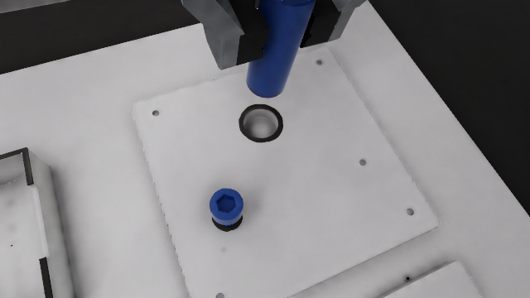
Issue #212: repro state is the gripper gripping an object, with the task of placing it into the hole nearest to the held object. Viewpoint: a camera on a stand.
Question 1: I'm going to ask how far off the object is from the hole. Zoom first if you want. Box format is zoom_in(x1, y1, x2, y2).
zoom_in(130, 0, 360, 230)
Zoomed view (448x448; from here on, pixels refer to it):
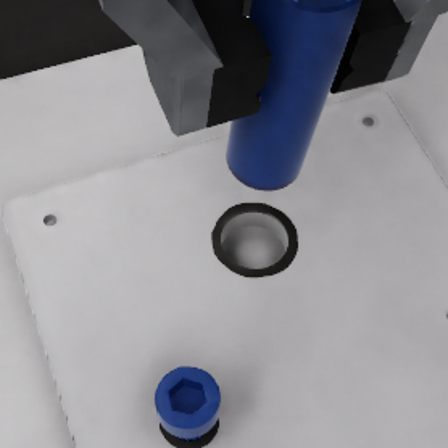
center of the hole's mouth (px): [254, 238]
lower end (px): [264, 158]
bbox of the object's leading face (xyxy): [225, 126, 302, 192]
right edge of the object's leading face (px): [301, 165]
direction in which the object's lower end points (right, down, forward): [-0.14, 0.38, 0.91]
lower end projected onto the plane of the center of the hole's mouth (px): [254, 238]

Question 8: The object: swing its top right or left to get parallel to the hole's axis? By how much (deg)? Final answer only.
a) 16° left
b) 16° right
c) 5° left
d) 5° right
c

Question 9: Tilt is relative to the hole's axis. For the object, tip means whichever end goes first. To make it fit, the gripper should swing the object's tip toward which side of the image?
Right

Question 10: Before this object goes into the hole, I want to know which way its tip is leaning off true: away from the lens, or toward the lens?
Away from the lens
